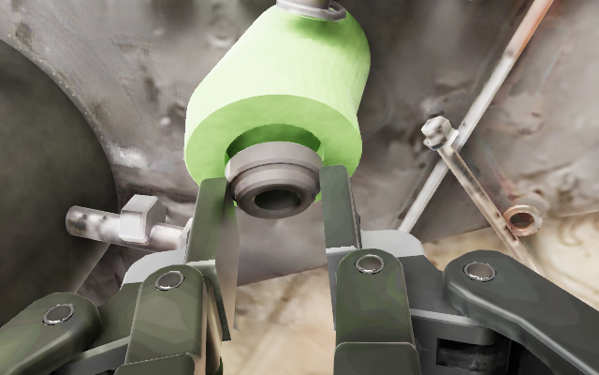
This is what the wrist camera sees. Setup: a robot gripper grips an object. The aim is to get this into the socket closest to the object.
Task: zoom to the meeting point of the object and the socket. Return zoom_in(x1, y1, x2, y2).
zoom_in(180, 80, 380, 280)
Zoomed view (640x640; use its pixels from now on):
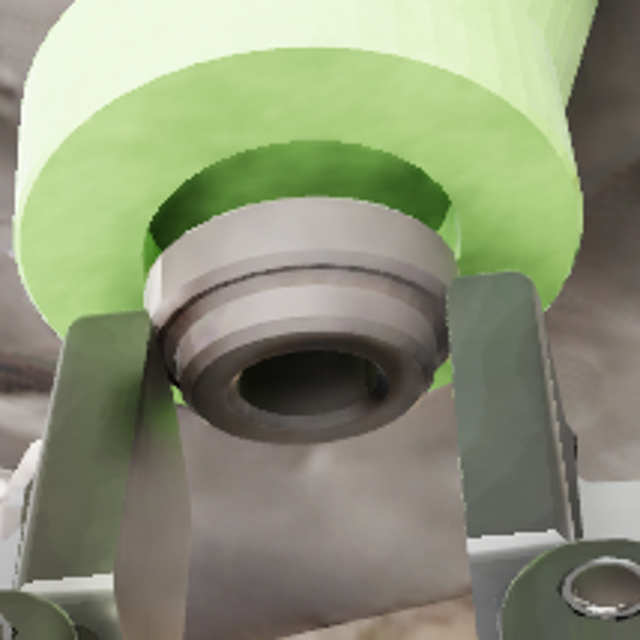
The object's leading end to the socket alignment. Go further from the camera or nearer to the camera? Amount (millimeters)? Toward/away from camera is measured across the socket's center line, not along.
Nearer, 0.5 mm
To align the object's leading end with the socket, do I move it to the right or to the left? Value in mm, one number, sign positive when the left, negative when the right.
-0.1
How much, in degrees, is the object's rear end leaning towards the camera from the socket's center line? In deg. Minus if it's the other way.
-8
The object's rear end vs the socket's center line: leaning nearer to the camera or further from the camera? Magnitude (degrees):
Further, 8°
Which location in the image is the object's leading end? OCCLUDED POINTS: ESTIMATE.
[302, 281]
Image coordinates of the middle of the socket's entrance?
[302, 254]
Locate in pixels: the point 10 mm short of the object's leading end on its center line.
[308, 391]
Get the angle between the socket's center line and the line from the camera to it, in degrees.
49°
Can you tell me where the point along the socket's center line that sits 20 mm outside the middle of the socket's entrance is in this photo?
[315, 459]
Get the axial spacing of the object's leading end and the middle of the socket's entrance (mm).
2.4 mm
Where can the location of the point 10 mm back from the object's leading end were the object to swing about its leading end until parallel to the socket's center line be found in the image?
[309, 381]
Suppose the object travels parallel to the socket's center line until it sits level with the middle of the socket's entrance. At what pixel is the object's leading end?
[300, 258]
